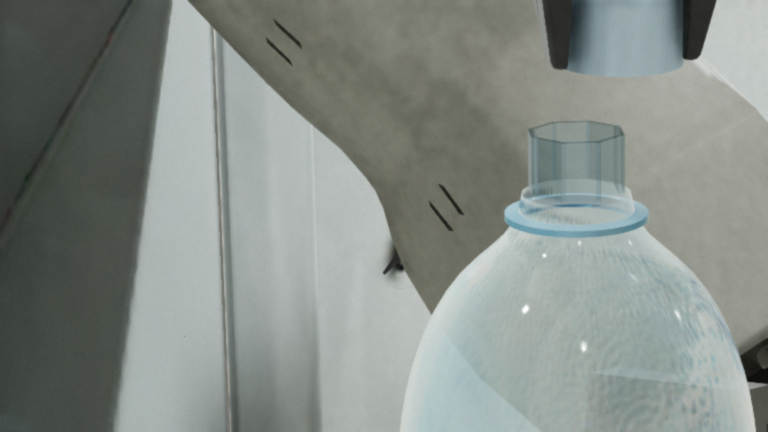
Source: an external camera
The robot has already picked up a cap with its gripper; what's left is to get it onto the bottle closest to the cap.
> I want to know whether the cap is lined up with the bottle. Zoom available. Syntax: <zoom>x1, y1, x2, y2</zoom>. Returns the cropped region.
<zoom>408, 0, 768, 360</zoom>
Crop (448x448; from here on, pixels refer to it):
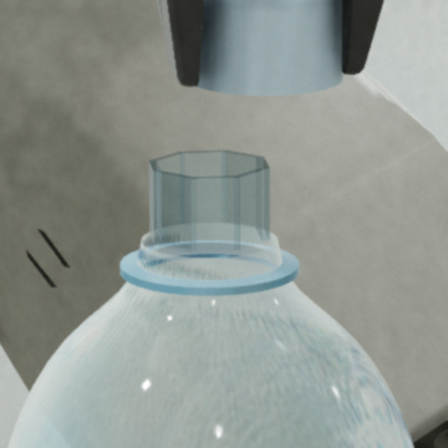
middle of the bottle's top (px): (209, 164)
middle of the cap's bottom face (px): (264, 77)
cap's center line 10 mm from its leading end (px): (264, 24)
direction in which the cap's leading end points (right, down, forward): [0.01, 0.96, 0.28]
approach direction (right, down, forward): [0.02, 0.96, 0.26]
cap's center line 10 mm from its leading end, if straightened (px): (264, 23)
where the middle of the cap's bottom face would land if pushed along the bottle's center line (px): (264, 158)

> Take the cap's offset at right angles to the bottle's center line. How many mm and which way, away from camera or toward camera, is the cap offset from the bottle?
4 mm away from the camera.

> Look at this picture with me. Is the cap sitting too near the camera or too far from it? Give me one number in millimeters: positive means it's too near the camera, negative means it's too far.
-4 mm
